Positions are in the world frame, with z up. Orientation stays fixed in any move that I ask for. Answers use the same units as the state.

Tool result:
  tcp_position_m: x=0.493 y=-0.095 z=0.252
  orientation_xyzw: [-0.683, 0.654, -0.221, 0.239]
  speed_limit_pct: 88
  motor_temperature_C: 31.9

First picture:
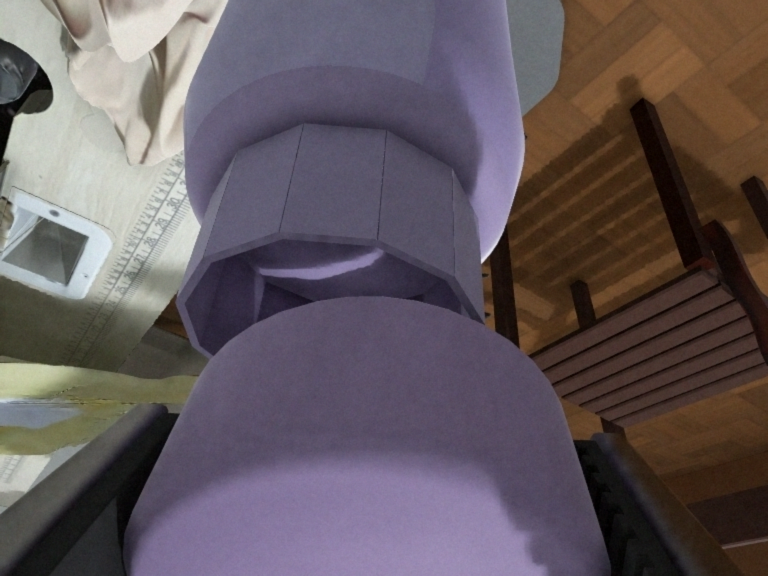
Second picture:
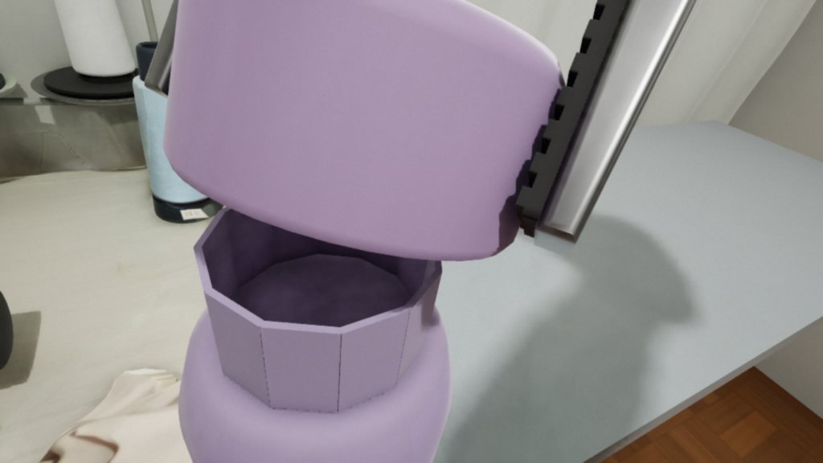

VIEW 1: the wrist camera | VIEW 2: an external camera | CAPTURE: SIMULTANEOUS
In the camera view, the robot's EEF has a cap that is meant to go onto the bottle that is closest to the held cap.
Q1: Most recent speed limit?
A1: 88%

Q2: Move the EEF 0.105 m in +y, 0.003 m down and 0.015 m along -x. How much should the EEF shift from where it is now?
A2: x=-0.015 y=0.105 z=-0.003
